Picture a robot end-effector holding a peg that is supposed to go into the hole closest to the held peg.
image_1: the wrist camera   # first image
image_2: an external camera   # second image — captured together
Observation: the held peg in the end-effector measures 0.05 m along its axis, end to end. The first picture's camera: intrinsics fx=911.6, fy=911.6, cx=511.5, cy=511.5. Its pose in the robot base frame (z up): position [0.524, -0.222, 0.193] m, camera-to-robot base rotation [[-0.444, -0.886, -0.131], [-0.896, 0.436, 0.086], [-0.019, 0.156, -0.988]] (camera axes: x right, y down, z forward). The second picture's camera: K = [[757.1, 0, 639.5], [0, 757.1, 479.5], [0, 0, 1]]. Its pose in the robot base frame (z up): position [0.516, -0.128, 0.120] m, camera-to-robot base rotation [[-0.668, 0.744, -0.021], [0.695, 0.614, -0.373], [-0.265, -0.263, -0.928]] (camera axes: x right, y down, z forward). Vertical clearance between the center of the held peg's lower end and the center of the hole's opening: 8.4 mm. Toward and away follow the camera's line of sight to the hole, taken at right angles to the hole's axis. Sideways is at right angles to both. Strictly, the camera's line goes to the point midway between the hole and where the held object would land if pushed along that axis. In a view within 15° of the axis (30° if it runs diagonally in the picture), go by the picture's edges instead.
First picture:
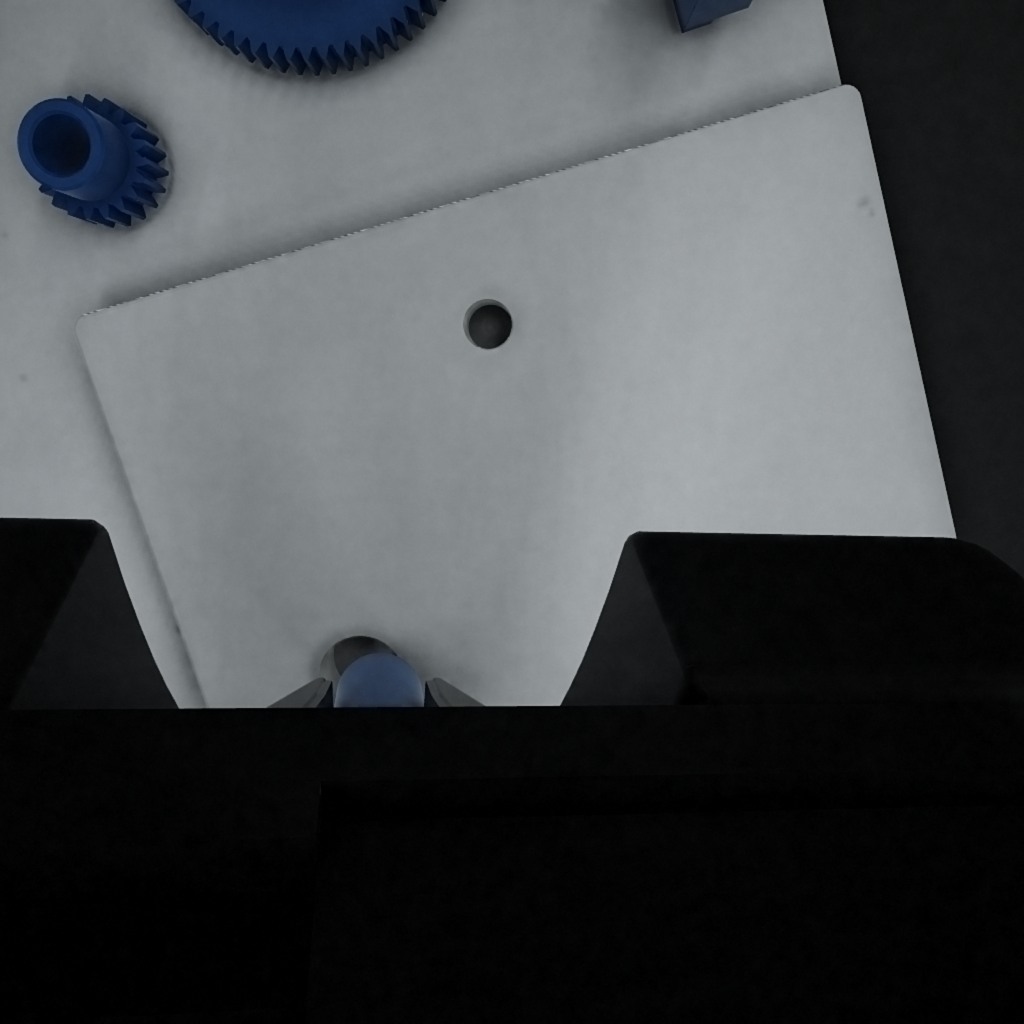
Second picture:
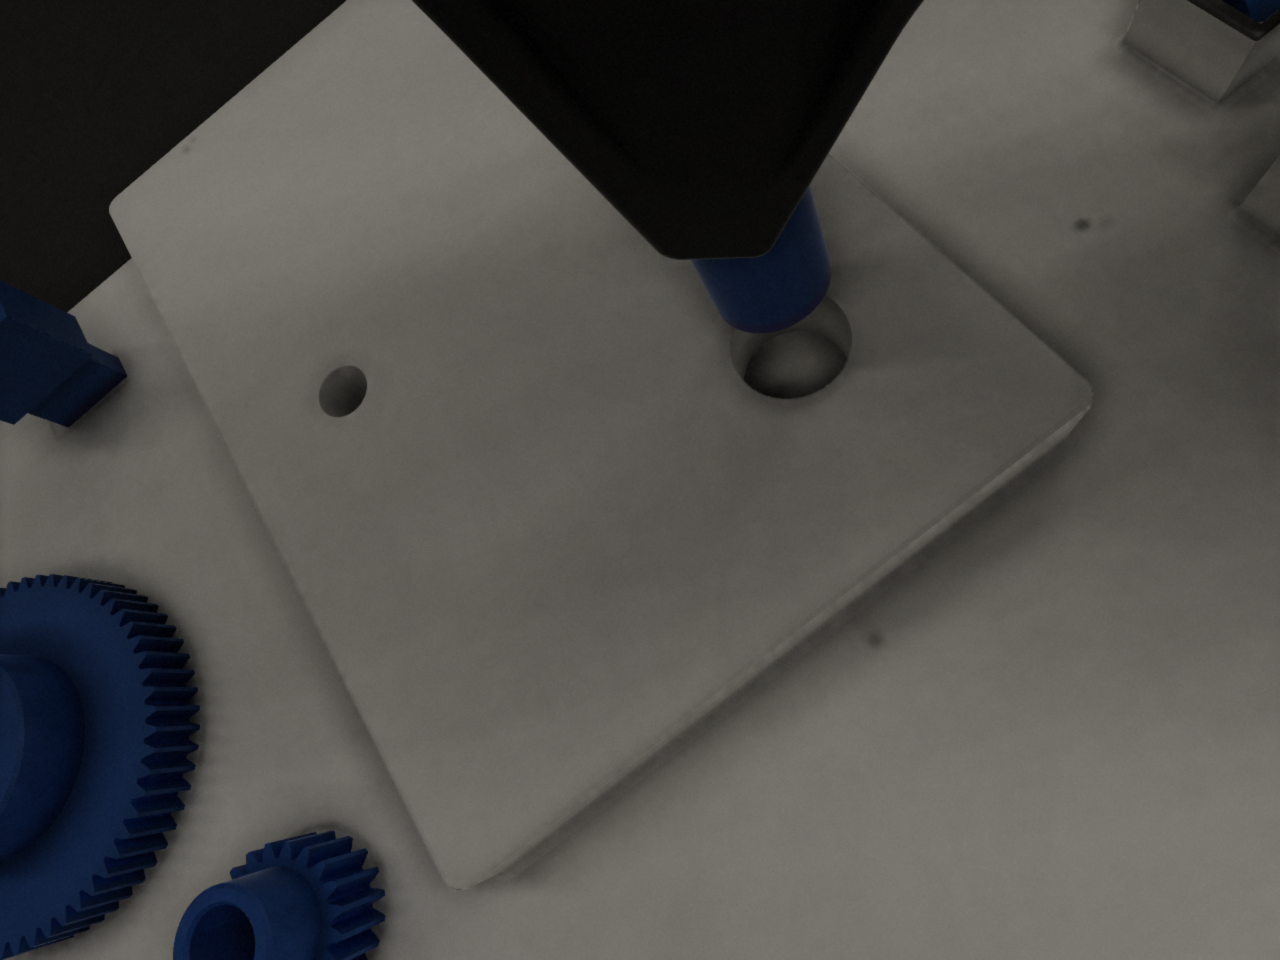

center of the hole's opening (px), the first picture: (361, 677)
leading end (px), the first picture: (379, 693)
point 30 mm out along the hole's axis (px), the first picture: (328, 737)
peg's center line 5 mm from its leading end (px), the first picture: (379, 701)
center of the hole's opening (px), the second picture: (789, 342)
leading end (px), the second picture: (771, 283)
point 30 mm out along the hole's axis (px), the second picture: (766, 218)
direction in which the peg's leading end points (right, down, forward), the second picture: [0.39, 0.36, 0.85]
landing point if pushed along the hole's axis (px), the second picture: (777, 312)
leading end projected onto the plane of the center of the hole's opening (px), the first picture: (386, 678)
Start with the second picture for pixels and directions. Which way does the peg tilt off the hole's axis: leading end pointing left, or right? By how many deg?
right, 7°
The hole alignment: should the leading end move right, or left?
right
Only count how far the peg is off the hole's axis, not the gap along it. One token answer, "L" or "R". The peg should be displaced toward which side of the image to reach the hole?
R
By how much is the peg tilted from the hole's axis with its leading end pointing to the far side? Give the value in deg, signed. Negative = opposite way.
-7
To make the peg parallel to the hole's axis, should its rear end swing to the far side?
no
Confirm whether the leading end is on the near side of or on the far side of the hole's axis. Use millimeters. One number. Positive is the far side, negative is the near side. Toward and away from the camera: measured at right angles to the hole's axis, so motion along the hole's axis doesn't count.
5.0
